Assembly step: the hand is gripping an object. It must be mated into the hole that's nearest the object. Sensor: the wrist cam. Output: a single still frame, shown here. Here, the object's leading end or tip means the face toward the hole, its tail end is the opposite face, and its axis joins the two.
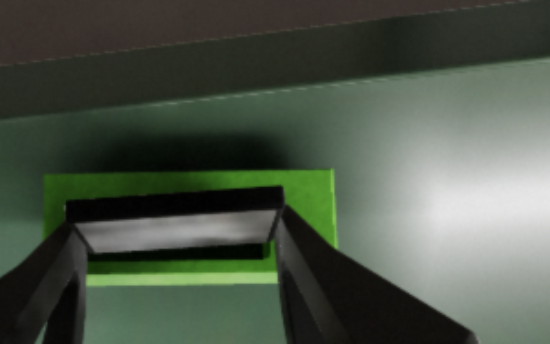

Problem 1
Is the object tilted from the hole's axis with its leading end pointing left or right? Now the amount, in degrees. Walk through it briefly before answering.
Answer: Leading end at [180, 238]
30 mm back along its center line: [174, 207]
If it were straight, that would be at [181, 215]
The difference has a component of 7.4 px left
At about 4.27 px/mm, that's 7.4 / 4.27 = 1.7 mm
Its tail end leans asin(1.7 / 30) = 3° that way, so its leading end points right
So: Right, 3 degrees

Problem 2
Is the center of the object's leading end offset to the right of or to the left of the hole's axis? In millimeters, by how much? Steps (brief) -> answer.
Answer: Leading end at [180, 238], hole at [173, 245]
Gap along the axis ≈ 2.7 mm
Pushed straight in, it lands at [179, 240]
Its miss has a component of 5.9 px right
Scale that way ≈ 3.56 px/mm
Offset = 5.9 / 3.56 = 1.7 mm
So: Right, 1.7 mm

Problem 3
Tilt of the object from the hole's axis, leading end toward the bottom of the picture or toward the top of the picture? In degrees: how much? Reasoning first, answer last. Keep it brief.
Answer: Leading end at [180, 238]
30 mm back along its center line: [174, 207]
If it were straight, that would be at [181, 215]
The difference has a component of 8.3 px toward the top of the picture
At about 4.17 px/mm, that's 8.3 / 4.17 = 2.0 mm
Its tail end leans asin(2.0 / 30) = 4° that way, so its leading end points toward the bottom of the picture
So: Down, 4 degrees

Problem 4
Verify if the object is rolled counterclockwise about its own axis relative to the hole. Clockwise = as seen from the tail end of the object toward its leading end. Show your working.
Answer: Across its leading end, its midline runs from [89, 244] to [272, 232]
Matched to the hole, that would run from [89, 241] to [272, 236]
So it's rolled about 2° counterclockwise
So: Yes

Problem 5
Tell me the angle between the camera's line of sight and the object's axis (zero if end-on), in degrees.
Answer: 14 degrees

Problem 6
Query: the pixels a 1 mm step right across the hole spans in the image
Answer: 3.6

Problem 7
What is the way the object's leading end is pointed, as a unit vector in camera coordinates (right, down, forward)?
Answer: [0.08, 0.22, 0.97]

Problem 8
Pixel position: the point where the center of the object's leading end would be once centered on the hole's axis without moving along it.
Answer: [174, 243]
